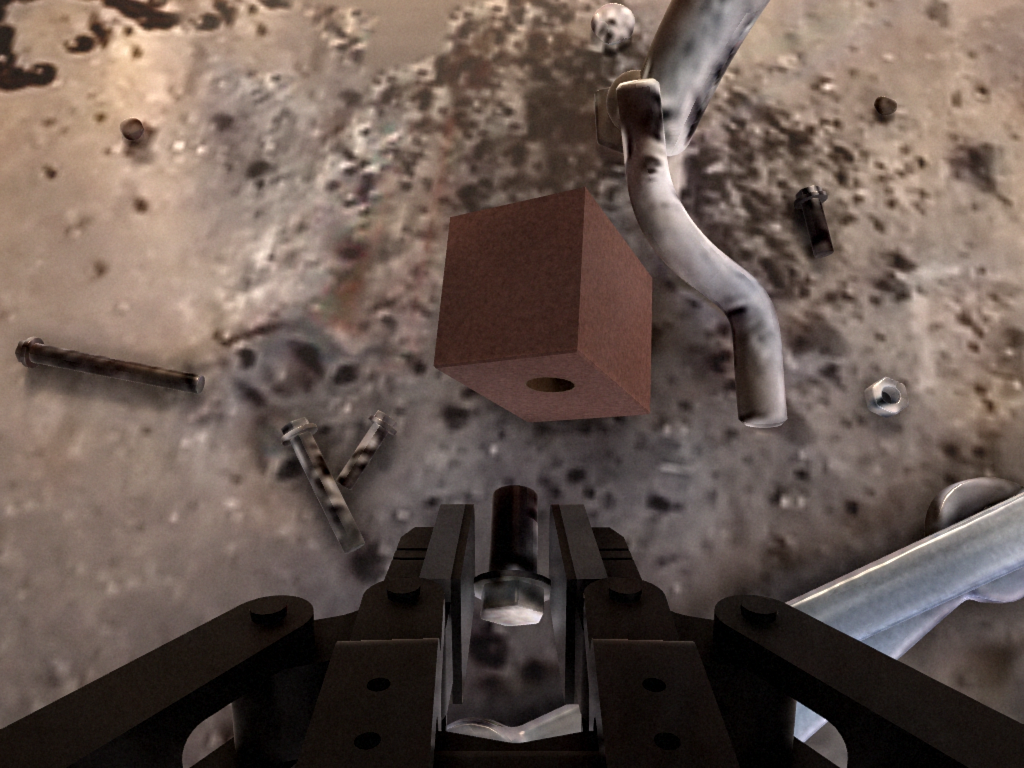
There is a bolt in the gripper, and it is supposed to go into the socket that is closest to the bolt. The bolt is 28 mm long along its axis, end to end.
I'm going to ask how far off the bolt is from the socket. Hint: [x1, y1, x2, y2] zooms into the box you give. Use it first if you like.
[350, 370, 700, 720]
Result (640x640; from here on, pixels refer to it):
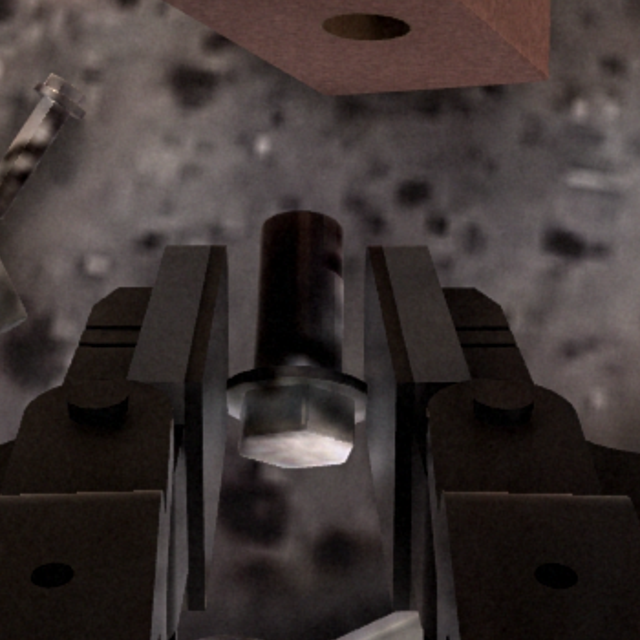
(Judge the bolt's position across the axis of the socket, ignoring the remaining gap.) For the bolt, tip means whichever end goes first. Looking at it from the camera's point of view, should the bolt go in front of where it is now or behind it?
behind
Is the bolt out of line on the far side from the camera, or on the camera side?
On the camera side, 2.0 mm.
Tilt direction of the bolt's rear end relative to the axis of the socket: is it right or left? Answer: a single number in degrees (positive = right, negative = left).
1
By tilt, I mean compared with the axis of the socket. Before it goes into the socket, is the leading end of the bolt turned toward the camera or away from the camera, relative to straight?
away
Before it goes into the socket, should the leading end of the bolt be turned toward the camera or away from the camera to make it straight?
toward
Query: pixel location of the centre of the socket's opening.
[365, 27]
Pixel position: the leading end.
[302, 228]
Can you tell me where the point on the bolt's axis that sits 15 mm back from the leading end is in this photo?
[296, 343]
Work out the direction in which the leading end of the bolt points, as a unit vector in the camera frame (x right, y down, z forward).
[0.05, -0.80, 0.59]
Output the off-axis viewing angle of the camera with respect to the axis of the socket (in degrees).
72
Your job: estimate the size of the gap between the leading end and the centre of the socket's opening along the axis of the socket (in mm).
27.3
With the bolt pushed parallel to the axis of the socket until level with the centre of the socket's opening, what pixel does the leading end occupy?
[317, 19]
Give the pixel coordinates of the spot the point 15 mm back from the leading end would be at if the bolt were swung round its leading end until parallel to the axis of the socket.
[293, 352]
